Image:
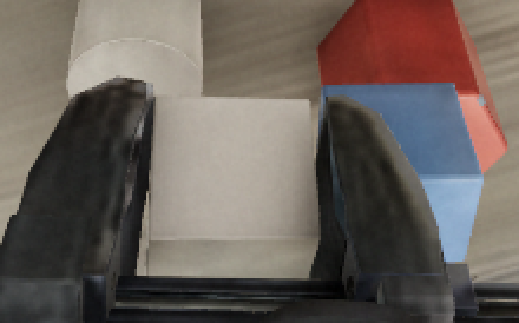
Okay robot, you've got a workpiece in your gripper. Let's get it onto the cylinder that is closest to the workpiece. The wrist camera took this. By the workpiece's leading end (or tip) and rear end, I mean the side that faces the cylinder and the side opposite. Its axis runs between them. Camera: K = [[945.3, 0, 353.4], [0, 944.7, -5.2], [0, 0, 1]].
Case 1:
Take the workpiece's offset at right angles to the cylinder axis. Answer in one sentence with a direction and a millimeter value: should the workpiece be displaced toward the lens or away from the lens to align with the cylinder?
It should be displaced 1 mm toward the lens.

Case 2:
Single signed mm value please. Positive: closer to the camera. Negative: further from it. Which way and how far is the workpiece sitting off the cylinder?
-1

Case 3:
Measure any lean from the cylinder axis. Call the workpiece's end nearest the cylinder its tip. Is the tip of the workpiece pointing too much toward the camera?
Yes

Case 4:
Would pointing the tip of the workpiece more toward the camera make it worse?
Yes

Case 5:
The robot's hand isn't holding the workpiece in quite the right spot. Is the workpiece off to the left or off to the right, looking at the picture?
It's off to the right.

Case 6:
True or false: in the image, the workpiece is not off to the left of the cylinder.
True

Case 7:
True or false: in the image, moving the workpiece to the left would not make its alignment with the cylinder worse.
True
